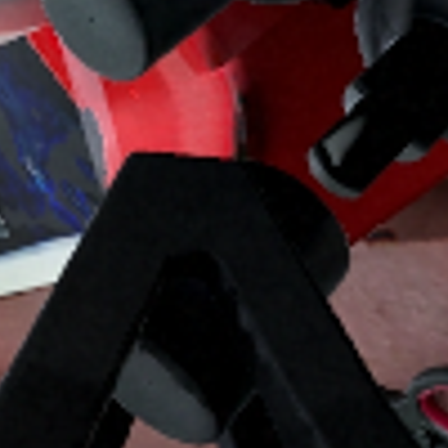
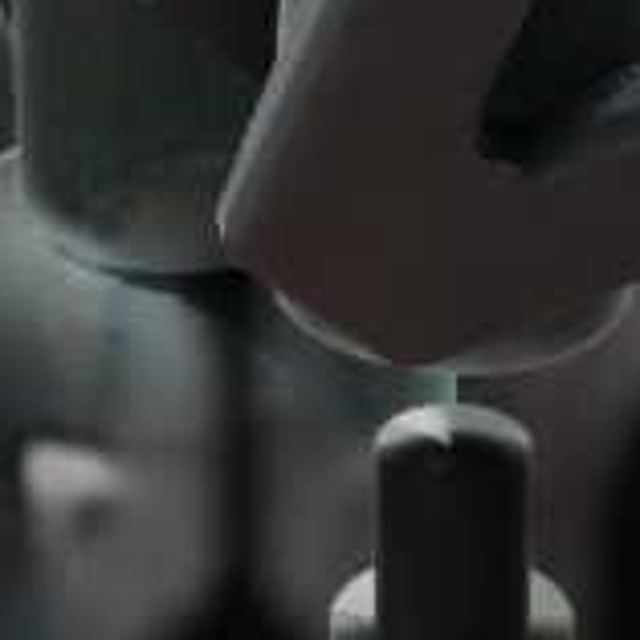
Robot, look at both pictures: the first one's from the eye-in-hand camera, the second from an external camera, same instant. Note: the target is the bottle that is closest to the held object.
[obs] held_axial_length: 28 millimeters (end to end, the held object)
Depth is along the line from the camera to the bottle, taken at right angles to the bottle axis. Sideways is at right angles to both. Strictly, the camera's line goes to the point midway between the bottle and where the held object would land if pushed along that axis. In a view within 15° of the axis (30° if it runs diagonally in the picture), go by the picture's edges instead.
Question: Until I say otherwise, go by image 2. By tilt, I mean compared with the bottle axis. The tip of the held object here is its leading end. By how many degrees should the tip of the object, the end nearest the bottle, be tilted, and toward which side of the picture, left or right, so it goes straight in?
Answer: 3° to the right
